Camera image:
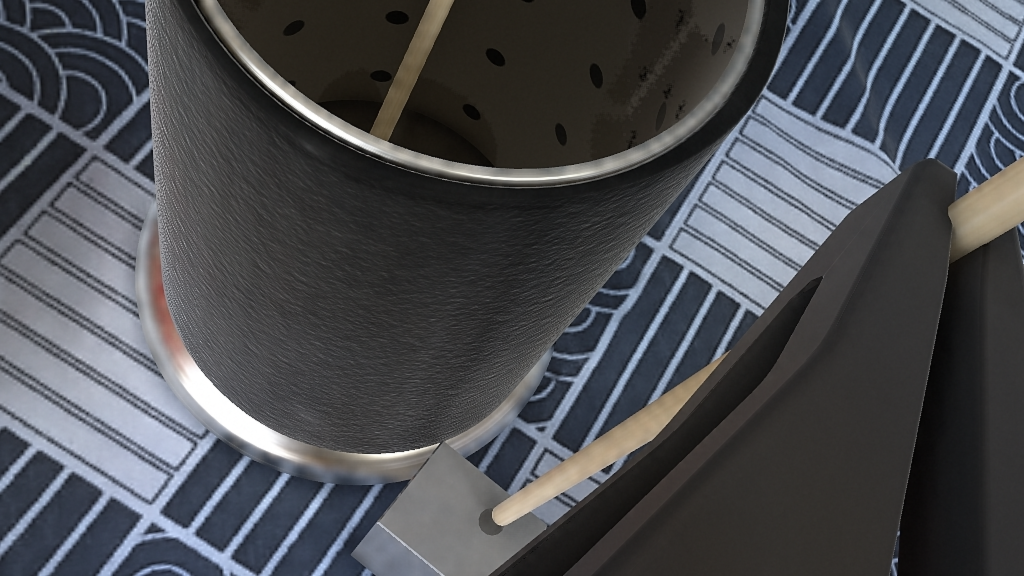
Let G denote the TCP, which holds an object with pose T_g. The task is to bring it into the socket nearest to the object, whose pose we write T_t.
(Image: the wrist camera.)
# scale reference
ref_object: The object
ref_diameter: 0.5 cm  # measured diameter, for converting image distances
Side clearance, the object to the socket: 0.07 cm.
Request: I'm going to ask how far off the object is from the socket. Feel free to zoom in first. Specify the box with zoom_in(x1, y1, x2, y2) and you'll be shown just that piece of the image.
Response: zoom_in(470, 440, 570, 540)
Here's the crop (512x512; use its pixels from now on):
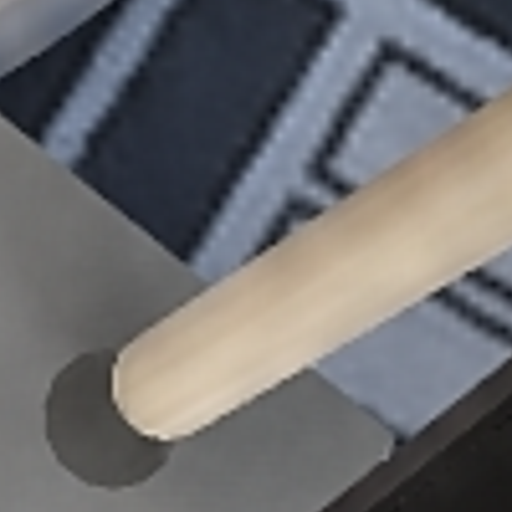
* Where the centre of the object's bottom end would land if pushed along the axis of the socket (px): (148, 396)
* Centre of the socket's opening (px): (111, 418)
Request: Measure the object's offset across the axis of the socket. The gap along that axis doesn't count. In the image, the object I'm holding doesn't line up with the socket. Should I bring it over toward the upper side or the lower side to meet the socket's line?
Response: lower
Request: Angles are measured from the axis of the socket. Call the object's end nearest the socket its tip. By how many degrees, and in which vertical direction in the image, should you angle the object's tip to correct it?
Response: 2° down
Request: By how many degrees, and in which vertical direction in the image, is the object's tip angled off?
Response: 2° up
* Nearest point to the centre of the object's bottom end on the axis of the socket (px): (124, 408)
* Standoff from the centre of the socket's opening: 2.4 mm
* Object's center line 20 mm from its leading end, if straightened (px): (274, 301)
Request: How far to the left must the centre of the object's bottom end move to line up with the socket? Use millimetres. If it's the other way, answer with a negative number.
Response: 1.7
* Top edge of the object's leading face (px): (162, 331)
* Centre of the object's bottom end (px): (161, 386)
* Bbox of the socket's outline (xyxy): [44, 349, 178, 487]
